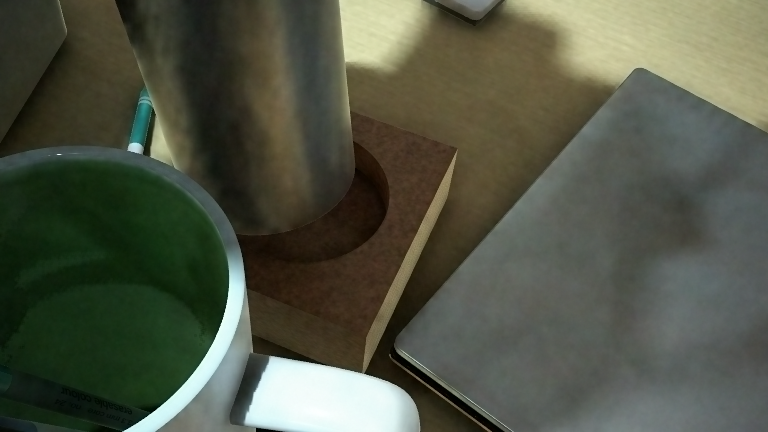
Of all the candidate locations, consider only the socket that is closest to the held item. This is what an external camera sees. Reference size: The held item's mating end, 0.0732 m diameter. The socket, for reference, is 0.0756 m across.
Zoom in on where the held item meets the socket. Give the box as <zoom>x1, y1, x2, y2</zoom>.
<zoom>10, 0, 440, 430</zoom>
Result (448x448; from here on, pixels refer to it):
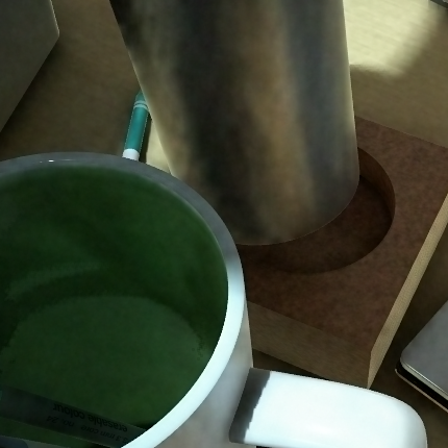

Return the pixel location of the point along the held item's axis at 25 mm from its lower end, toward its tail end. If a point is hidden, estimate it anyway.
(260, 135)

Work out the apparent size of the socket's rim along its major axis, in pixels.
179

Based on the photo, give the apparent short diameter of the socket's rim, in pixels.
139

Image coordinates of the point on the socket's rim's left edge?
(215, 202)

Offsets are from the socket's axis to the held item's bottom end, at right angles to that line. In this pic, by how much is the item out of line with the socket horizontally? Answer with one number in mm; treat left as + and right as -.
+14.3 mm

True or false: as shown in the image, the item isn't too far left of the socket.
False

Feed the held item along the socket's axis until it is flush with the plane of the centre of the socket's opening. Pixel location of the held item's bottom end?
(272, 203)

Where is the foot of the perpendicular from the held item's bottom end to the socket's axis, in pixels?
(306, 179)

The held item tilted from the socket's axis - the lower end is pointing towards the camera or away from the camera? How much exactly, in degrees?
9° towards

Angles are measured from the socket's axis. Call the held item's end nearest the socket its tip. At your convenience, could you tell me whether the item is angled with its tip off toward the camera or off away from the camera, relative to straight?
Toward

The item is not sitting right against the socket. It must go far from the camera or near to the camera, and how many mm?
Far from the camera, by 1.9 mm.

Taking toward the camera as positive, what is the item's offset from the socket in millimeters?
1.9 mm

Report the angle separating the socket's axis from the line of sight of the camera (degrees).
39

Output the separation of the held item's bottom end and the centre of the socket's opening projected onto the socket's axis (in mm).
13.1

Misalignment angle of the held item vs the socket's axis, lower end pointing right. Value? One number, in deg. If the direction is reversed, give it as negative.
+7

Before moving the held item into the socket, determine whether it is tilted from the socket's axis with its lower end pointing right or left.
Right

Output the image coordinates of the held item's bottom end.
(271, 183)

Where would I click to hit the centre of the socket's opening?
(306, 199)
